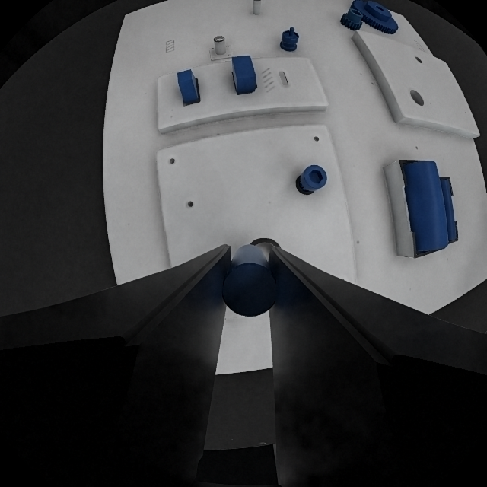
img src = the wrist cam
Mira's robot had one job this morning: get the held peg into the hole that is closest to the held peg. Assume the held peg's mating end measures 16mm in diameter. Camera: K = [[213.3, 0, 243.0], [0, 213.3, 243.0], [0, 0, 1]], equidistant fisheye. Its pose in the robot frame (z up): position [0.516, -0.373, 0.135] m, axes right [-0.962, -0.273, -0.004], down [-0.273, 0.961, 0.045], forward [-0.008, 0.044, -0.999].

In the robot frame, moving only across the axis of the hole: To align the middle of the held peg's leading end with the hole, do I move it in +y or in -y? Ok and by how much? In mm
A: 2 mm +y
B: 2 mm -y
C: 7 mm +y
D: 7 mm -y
B
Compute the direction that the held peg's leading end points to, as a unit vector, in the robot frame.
[0.00, -0.06, -1.00]
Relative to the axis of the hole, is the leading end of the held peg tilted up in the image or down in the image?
Up
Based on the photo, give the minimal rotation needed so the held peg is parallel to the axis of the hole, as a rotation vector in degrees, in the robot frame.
[3, 0, 0]
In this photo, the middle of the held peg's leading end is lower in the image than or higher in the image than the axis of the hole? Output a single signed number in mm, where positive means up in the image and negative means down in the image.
0
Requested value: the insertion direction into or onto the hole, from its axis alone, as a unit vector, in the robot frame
[0.00, 0.00, -1.00]
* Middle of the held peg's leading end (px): (249, 260)
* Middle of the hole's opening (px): (264, 257)
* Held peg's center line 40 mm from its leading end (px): (249, 282)
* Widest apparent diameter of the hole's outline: 30 px
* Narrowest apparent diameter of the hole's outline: 29 px
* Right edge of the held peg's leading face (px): (265, 260)
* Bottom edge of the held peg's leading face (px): (249, 275)
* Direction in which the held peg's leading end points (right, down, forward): [0.02, -0.10, 0.99]
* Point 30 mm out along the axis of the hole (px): (271, 265)
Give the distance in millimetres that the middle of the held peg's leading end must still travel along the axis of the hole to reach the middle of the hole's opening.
Hard to tell when looking along the axis: probably 5 to 18 mm. A look from the side would settle it.
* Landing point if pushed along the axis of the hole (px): (248, 257)
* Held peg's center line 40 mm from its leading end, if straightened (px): (252, 275)
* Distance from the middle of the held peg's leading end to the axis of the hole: 9 mm
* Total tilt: 3.4 degrees
